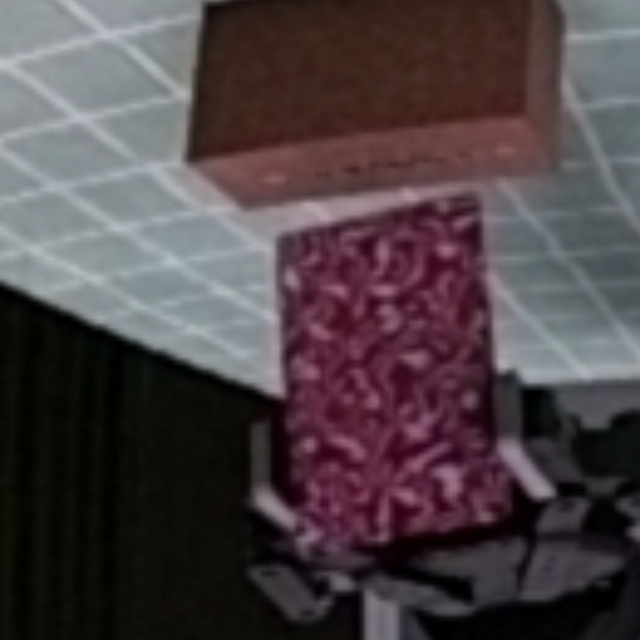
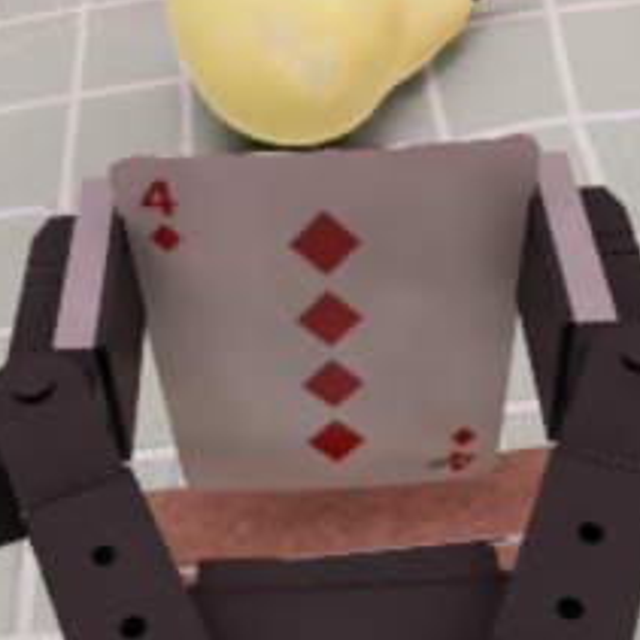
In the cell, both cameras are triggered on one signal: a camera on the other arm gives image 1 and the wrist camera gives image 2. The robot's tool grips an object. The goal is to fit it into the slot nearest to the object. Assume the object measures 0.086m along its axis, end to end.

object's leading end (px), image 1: [375, 210]
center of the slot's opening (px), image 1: [386, 165]
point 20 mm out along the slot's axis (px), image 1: [382, 235]
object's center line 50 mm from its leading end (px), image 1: [389, 394]
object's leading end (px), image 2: [340, 484]
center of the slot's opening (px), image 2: [353, 560]
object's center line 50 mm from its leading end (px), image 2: [331, 318]
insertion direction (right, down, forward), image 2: [0.18, 0.61, 0.77]
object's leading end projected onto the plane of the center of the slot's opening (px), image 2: [352, 525]
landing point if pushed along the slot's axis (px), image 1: [378, 155]
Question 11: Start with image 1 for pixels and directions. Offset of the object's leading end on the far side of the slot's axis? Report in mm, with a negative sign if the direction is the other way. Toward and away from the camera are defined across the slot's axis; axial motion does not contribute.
-6.9
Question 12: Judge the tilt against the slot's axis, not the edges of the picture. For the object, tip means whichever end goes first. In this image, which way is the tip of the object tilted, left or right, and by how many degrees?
Left, 7 degrees
